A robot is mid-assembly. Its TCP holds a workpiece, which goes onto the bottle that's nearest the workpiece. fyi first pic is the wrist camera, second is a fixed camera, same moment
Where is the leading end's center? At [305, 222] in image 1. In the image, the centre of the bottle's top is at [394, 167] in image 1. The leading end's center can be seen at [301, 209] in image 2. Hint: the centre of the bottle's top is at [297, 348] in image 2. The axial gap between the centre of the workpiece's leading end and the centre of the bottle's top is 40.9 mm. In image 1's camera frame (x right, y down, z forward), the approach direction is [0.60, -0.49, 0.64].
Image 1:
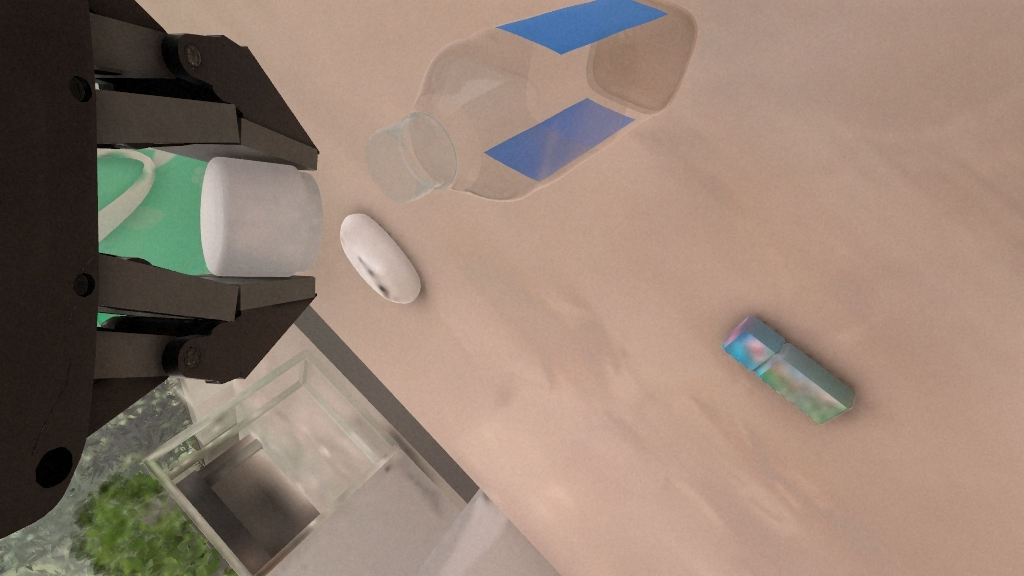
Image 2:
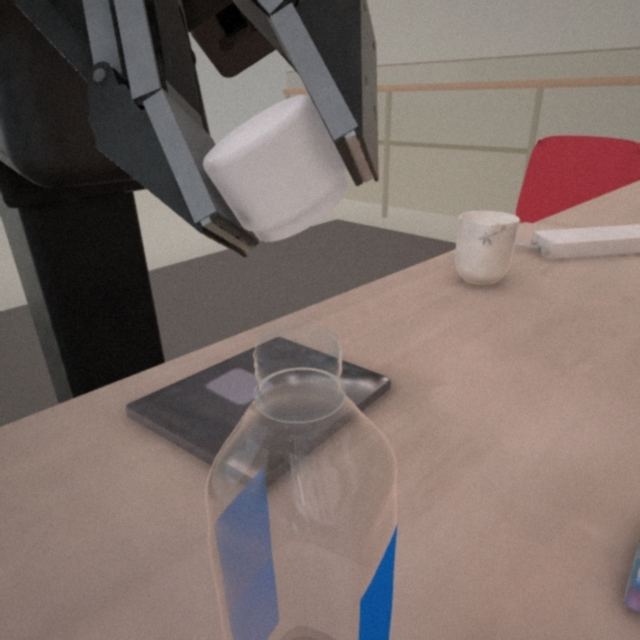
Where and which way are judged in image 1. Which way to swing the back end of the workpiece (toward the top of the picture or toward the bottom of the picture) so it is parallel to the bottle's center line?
down
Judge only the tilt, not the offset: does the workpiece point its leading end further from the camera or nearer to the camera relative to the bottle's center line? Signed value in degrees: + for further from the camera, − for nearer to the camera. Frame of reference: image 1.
-4
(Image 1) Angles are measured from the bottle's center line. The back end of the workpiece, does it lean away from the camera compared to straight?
Yes
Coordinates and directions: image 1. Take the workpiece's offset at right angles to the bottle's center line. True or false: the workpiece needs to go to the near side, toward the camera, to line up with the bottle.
False
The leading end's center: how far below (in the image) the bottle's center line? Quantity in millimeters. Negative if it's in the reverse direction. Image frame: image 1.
+4
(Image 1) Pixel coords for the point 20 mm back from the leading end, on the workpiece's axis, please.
[229, 217]
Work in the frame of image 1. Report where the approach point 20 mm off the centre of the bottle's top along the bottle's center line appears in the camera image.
[349, 188]
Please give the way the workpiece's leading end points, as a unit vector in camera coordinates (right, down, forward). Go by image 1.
[0.76, -0.01, 0.65]
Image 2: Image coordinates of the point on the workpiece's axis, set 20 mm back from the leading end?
[262, 144]
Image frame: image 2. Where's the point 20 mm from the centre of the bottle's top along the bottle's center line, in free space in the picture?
[294, 286]
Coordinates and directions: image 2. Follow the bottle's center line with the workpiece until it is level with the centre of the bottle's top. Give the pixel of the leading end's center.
[306, 340]
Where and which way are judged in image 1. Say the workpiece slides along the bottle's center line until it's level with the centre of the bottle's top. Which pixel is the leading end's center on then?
[405, 173]
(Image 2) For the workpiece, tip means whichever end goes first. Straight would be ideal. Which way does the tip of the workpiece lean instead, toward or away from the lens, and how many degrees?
Away from the lens, 9°
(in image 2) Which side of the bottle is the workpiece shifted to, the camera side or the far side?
The far side, 5 mm.
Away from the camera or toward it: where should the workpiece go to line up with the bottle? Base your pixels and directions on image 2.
Toward it
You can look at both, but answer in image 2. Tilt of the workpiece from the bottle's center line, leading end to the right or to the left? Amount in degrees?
right, 28°
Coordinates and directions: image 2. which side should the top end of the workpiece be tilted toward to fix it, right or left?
right
